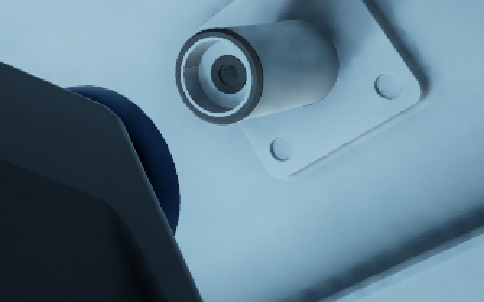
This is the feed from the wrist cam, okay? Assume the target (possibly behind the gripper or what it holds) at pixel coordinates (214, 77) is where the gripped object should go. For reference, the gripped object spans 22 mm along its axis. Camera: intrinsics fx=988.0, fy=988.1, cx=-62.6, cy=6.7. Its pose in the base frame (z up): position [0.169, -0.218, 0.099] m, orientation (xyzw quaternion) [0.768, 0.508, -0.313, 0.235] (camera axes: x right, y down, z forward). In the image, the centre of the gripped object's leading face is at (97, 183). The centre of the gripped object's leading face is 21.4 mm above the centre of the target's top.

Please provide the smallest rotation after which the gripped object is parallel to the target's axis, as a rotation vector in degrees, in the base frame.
[1, 0, 0]
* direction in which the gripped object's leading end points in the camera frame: [0.71, -0.03, 0.70]
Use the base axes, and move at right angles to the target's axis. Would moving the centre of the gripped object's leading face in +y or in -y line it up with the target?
-y
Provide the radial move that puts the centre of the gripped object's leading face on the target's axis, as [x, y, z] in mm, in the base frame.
[-6.1, -1.2, 0.0]
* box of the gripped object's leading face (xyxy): [21, 85, 184, 284]
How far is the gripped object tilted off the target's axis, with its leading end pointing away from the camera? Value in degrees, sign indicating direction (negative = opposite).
1
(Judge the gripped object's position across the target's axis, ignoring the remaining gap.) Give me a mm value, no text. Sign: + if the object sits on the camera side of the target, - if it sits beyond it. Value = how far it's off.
1.8
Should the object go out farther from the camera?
Yes
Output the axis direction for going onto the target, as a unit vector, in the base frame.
[0.00, 0.00, -1.00]
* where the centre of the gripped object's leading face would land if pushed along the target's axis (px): (252, 141)
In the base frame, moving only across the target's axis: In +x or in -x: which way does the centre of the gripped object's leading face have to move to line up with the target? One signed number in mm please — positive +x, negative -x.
-6.1
